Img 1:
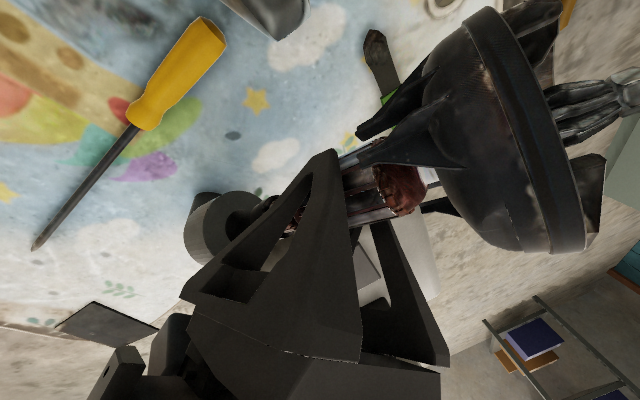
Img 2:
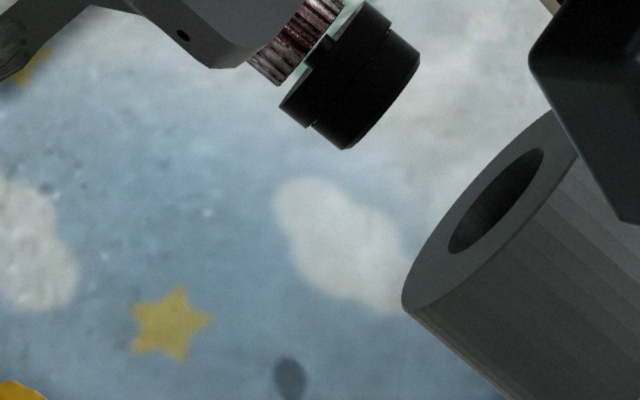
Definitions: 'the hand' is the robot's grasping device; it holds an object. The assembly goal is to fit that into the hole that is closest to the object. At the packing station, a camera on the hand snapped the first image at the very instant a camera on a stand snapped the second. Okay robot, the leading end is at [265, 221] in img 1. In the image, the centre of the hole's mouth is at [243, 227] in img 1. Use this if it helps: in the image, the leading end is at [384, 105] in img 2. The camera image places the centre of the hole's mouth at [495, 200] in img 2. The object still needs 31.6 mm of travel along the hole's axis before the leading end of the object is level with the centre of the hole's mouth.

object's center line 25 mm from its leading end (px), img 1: [288, 213]
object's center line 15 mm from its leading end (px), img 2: [329, 59]
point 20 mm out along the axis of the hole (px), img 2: [425, 139]
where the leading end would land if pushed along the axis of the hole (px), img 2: [494, 201]
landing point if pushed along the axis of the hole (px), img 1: [243, 227]

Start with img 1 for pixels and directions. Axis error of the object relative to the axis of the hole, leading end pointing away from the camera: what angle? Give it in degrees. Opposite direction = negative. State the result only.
-1

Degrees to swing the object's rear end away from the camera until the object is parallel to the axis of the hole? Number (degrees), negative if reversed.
-1

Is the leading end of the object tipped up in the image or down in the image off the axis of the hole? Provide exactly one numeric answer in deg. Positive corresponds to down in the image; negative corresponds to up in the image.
+3
